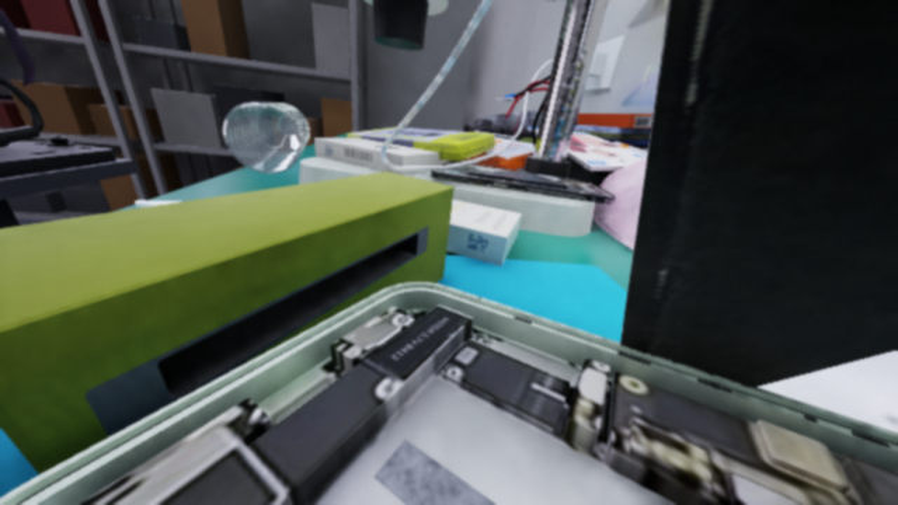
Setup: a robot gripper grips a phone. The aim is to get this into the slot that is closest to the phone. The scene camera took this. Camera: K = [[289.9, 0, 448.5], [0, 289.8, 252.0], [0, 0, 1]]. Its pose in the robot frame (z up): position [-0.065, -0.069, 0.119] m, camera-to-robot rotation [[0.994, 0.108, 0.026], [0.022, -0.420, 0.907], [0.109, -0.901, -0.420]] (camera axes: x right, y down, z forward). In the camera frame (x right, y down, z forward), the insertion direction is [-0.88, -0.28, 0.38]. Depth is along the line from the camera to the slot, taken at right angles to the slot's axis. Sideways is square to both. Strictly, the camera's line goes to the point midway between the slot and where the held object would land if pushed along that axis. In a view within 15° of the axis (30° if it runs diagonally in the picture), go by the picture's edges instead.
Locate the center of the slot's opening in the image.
[341, 286]
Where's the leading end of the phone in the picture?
[281, 361]
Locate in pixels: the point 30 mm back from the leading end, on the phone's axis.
[416, 459]
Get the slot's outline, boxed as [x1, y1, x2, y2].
[156, 233, 418, 401]
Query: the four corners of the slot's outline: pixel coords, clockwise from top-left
[156, 362], [418, 233], [416, 254], [172, 401]
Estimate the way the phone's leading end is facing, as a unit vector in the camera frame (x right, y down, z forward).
[-0.84, -0.22, 0.49]
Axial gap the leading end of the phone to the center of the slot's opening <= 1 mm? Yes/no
no
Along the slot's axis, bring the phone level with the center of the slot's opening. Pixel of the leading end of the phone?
[242, 336]
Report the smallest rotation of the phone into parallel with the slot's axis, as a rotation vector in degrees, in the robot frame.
[3, 5, 5]
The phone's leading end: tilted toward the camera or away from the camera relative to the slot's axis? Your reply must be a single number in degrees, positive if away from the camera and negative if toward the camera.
8
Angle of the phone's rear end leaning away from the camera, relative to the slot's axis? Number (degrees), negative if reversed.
-8
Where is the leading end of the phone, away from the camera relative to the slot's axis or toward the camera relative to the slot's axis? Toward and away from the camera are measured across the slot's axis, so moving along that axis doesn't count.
toward
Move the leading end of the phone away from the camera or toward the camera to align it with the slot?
away
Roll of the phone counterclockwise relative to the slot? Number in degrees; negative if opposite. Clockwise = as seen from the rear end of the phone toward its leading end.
-1
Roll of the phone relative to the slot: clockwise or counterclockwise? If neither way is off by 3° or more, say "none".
none
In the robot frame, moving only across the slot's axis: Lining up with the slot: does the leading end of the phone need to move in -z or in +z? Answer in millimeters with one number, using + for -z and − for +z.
1
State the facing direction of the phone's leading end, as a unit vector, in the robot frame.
[-0.85, 0.52, -0.10]
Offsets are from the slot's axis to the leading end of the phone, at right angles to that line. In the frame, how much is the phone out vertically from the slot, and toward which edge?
18 mm, toward the bottom edge
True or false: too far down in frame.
True
